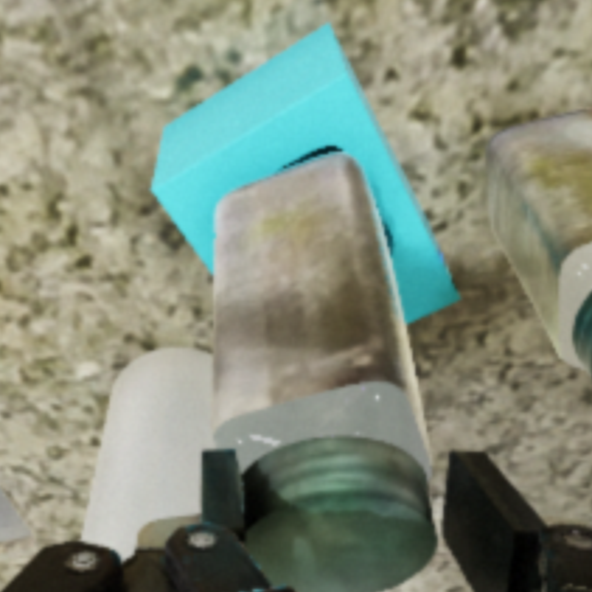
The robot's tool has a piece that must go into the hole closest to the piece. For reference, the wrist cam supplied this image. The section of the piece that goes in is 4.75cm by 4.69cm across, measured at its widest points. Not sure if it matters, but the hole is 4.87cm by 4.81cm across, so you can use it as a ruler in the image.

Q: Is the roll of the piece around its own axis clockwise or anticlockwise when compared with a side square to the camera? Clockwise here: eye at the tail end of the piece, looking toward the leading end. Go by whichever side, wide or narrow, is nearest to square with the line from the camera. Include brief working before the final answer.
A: Across its leading end, its midline runs from (235, 249) to (373, 202)
Square to the camera, that would run from (231, 238) to (375, 214)
So it's rolled about 11° anticlockwise
=> Anticlockwise
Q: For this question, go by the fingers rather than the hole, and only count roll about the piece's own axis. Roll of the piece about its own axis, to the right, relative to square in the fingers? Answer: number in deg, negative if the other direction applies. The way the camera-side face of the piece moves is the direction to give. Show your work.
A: Across its leading end, its midline runs from (235, 249) to (373, 202)
Square in the fingers, that would run from (230, 225) to (374, 227)
So it's rolled about 24° to the left
=> -24
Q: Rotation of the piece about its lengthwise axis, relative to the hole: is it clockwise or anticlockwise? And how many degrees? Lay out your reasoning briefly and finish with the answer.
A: Across its leading end, its midline runs from (235, 249) to (373, 202)
Matched to the hole, that would run from (240, 257) to (369, 193)
So it's rolled about 9° clockwise
=> Clockwise, 9 deg
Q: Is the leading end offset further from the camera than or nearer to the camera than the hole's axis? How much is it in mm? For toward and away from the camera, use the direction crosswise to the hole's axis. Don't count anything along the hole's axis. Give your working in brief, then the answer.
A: Leading end at (302, 226), hole at (305, 234)
Gap along the axis ≈ 5.8 mm
Pushed straight in, it lands at (301, 218)
Its miss has a component of 17.2 px nearer to the camera
Scale that way ≈ 2.78 px/mm
Offset = 17.2 / 2.78 = 6.2 mm
=> Nearer, 6.2 mm
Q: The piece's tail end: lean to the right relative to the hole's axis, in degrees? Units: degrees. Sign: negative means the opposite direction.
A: 0
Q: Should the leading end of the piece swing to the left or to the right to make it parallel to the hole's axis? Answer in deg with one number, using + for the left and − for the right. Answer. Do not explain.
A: 0
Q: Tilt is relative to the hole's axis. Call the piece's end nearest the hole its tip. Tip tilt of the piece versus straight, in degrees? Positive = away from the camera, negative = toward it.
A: -9°
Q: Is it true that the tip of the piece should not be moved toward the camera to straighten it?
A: Yes
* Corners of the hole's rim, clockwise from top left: (202, 213), (339, 134), (404, 255), (276, 319)
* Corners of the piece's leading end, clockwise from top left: (207, 194), (353, 140), (390, 256), (260, 298)
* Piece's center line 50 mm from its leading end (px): (318, 337)
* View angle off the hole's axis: 28 deg
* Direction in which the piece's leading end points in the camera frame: [-0.01, -0.74, 0.67]
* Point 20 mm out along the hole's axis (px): (309, 266)
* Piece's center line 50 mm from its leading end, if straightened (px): (314, 315)
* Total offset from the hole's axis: 6.2 mm
